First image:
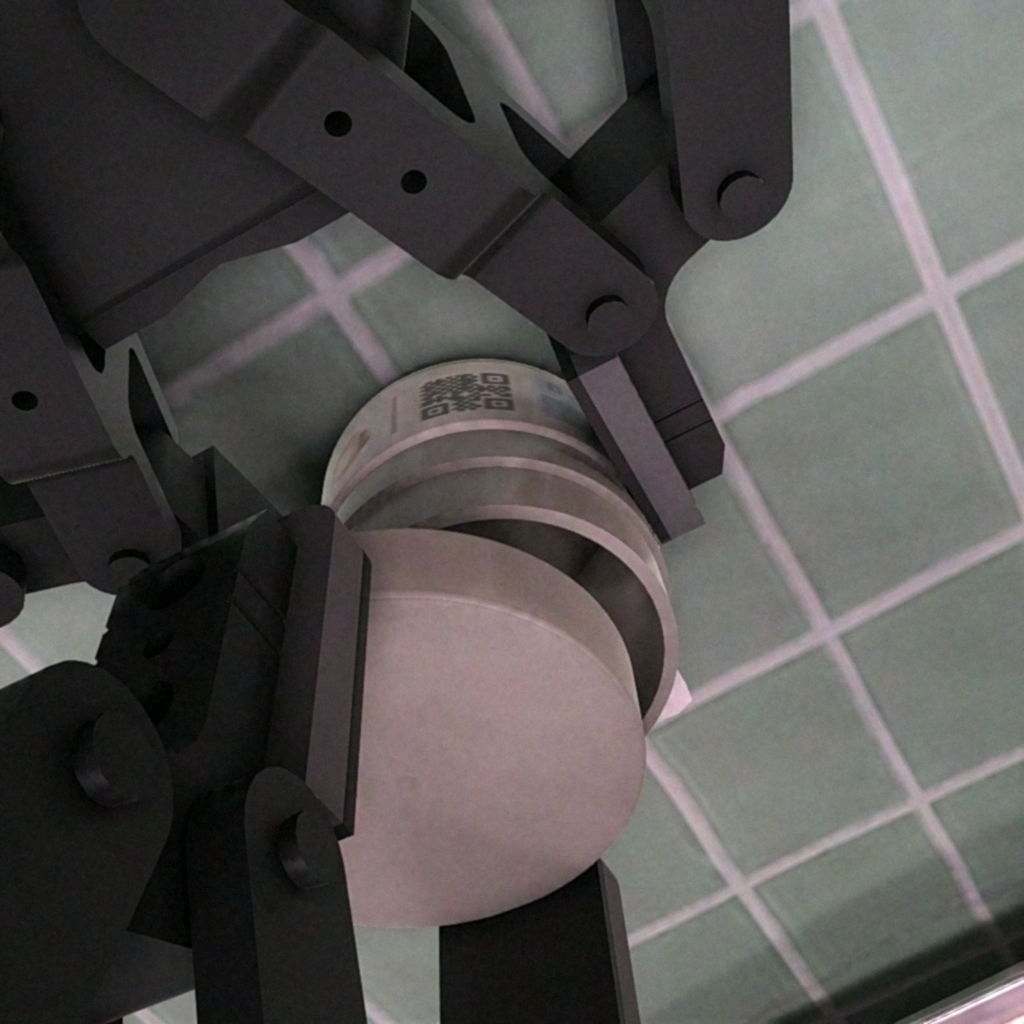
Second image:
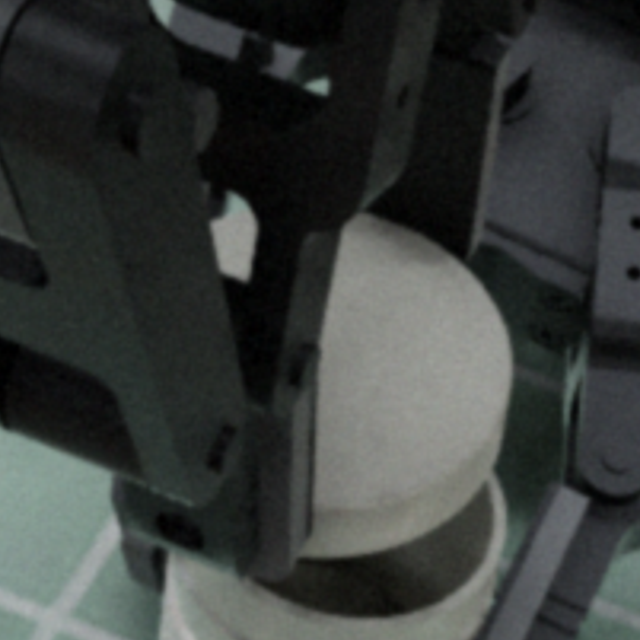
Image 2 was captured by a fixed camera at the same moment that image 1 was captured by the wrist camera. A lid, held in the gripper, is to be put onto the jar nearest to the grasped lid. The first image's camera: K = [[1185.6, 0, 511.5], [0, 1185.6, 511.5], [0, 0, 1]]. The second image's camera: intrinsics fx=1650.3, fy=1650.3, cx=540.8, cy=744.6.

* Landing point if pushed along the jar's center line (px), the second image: x=306, y=443
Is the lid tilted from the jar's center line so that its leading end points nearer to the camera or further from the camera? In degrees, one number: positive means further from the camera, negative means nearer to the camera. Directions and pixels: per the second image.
4
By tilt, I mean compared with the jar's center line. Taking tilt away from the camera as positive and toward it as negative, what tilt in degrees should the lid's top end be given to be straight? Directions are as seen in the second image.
+4°
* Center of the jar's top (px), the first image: x=497, y=667
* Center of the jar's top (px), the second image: x=349, y=496
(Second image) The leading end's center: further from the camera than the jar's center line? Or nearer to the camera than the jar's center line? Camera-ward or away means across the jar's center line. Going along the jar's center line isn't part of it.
Further
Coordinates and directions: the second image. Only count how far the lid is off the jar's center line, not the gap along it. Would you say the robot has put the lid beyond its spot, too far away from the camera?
Yes
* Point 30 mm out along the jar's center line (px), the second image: x=386, y=344
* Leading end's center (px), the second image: x=314, y=402
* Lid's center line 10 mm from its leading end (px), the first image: x=407, y=773
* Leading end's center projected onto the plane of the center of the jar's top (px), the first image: x=408, y=666
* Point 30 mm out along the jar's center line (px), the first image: x=517, y=840
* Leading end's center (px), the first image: x=408, y=708
